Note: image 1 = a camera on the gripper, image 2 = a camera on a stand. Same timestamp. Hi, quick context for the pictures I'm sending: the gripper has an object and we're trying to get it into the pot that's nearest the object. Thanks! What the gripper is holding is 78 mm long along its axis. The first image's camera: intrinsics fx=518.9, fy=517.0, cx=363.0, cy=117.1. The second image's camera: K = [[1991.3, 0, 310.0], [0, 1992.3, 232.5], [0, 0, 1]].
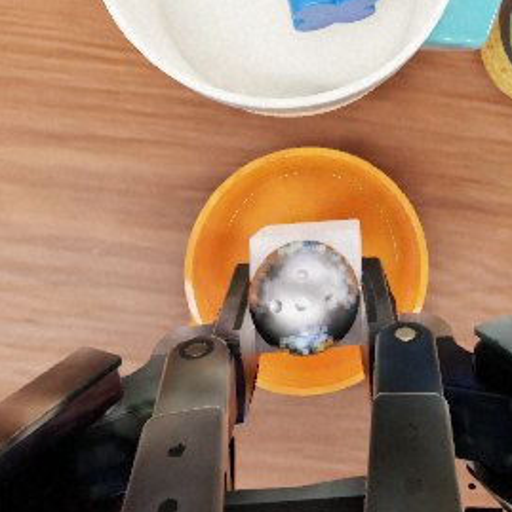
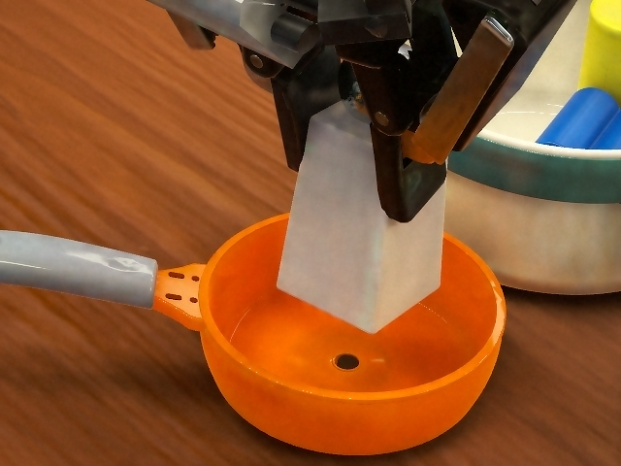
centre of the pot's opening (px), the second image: [352, 298]
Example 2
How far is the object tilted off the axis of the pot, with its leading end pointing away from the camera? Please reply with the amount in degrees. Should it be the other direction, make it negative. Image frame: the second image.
-5
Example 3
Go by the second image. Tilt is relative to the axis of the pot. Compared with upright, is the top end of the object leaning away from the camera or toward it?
away
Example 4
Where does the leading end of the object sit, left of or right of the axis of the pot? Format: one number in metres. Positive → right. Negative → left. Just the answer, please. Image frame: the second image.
0.002
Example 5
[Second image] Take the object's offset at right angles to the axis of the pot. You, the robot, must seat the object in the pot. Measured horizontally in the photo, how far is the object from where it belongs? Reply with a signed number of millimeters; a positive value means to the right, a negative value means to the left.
+2 mm
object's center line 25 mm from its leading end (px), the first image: [311, 278]
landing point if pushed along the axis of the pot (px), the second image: [357, 301]
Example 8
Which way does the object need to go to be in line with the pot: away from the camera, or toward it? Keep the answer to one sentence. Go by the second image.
It needs to go away from the camera.
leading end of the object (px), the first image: [314, 271]
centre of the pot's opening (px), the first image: [308, 268]
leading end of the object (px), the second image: [358, 289]
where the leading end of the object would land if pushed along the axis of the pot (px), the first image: [314, 269]
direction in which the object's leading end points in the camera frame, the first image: [-0.06, 0.20, 0.98]
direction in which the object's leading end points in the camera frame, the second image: [-0.10, 0.85, 0.52]
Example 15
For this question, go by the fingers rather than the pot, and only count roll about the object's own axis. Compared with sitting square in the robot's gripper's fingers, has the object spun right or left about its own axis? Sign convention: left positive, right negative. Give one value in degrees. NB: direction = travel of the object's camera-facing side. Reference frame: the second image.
-1
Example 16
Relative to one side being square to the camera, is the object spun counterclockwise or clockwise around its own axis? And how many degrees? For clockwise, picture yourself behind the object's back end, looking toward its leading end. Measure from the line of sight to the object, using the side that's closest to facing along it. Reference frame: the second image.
32 degrees clockwise
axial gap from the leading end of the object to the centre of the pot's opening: 0.005 m
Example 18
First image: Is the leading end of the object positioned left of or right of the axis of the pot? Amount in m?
0.002 m right
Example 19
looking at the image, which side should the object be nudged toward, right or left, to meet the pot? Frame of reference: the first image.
left
